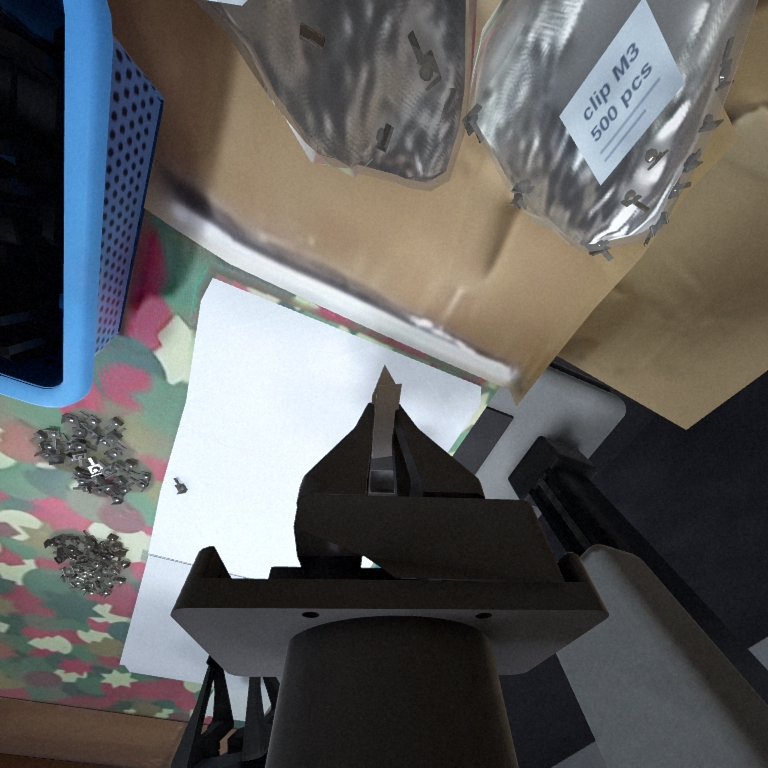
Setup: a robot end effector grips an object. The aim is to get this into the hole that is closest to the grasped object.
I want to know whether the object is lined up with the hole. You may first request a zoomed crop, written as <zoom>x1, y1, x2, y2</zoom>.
<zoom>310, 390, 470, 550</zoom>
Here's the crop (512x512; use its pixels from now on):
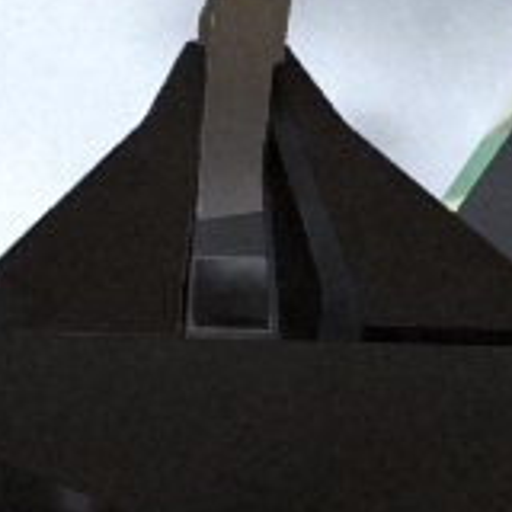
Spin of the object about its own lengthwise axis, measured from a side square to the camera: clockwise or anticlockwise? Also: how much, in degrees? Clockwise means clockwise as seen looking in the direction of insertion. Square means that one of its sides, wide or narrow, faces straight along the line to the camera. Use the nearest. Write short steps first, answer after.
Across its leading end, its midline runs from (193, 198) to (257, 189)
Square to the camera, that would run from (192, 190) to (258, 196)
So it's rolled about 17° anticlockwise
=> Anticlockwise, 17°
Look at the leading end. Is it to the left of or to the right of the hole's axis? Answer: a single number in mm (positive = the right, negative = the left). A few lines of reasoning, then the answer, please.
Leading end at (225, 193), hole at (236, 293)
Gap along the axis ≈ 28.1 mm
Pushed straight in, it lands at (216, 283)
Its miss has a component of 21.3 px to the left
Scale that way ≈ 5.01 px/mm
Offset = 21.3 / 5.01 = 4.3 mm
=> -4.3
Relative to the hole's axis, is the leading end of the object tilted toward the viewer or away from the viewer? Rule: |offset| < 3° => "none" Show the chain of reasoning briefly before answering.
If it were straight, the object would be seen about 39° from end-on
It's seen about 41° from end-on
Its tail end leans 41 - 39 = 2° away from the viewer, so its leading end points toward the viewer
=> none
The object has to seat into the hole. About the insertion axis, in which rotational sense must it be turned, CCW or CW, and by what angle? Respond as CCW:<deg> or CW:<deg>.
CW:12
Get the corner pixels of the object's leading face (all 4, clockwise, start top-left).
(187, 176), (250, 168), (264, 211), (199, 220)
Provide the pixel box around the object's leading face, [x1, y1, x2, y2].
[187, 168, 264, 220]
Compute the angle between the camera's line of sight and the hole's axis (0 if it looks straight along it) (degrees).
34°
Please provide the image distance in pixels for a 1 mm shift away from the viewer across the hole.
4.4
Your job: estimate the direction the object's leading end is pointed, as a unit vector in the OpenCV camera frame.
[-0.07, 0.79, 0.60]
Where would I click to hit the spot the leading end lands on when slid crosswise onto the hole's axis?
(248, 203)
